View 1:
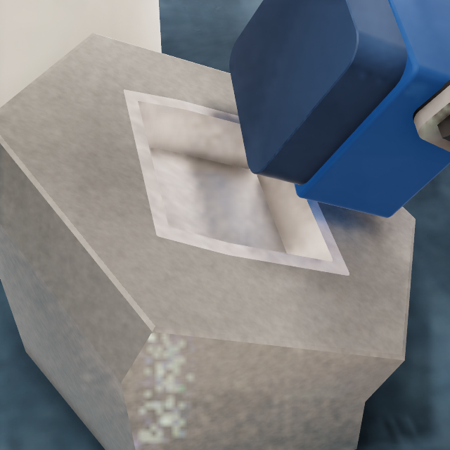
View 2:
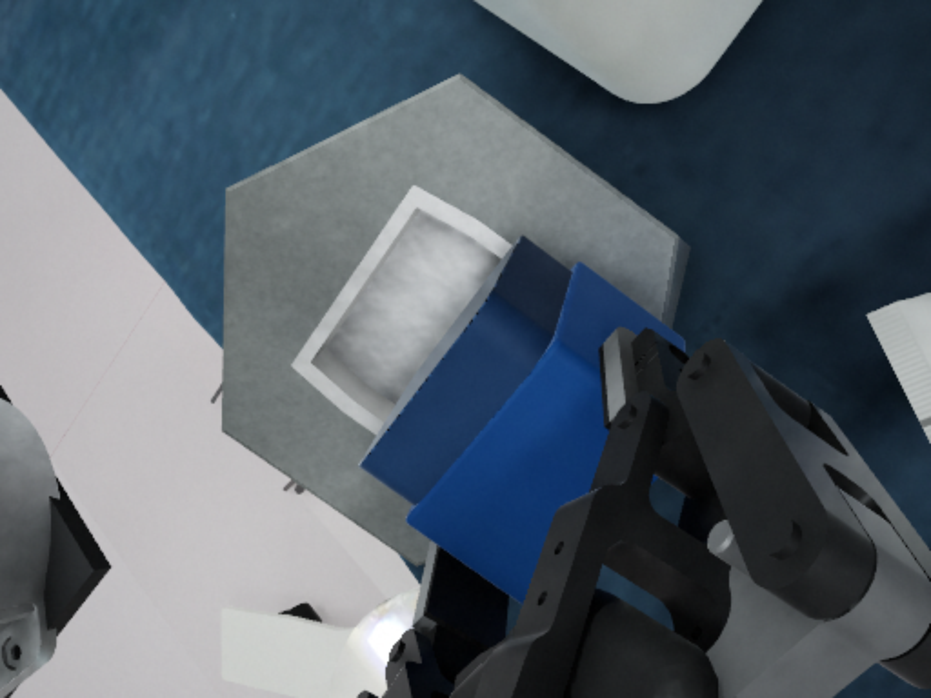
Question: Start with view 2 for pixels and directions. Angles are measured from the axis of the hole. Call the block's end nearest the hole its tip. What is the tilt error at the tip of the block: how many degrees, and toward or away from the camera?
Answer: 10° toward the camera

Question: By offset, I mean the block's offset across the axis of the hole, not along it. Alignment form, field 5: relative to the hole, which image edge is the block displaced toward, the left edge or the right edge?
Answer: Right edge

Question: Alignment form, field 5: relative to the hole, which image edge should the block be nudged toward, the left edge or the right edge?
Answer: Left edge

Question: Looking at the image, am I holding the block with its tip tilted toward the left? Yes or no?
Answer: No

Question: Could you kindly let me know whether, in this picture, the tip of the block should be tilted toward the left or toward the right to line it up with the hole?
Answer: The tip should be tilted toward the left.
